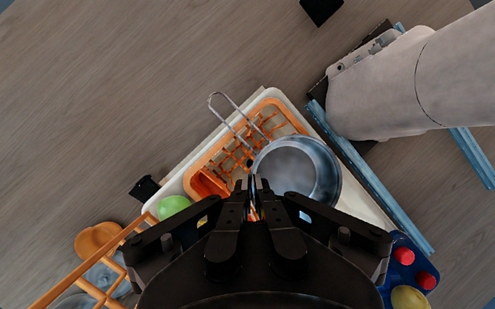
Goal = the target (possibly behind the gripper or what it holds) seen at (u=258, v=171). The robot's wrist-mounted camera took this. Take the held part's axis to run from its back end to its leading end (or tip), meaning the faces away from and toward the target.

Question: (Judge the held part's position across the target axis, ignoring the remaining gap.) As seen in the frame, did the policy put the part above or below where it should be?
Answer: Below
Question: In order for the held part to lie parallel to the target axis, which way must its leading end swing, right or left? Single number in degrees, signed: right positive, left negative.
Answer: +1
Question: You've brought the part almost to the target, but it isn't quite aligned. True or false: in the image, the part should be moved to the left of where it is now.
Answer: True
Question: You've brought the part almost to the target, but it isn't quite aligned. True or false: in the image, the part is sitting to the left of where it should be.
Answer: False
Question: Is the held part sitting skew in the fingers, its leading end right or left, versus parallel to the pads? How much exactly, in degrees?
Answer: left, 7°
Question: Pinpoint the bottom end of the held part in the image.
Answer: [286, 177]
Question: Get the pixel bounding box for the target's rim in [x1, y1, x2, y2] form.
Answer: [184, 99, 326, 238]
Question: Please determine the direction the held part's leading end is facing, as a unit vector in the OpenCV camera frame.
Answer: [-0.10, -0.05, 0.99]
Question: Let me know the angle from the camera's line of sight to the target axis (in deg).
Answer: 15°
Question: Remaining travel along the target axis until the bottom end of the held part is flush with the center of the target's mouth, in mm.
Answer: Can't tell exactly when looking along the axis: roughly 5 to 26 mm. A side view would settle it.
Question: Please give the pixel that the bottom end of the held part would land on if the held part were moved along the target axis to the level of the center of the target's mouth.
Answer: [284, 175]
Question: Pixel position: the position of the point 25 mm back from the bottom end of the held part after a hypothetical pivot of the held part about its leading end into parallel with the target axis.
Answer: [294, 183]
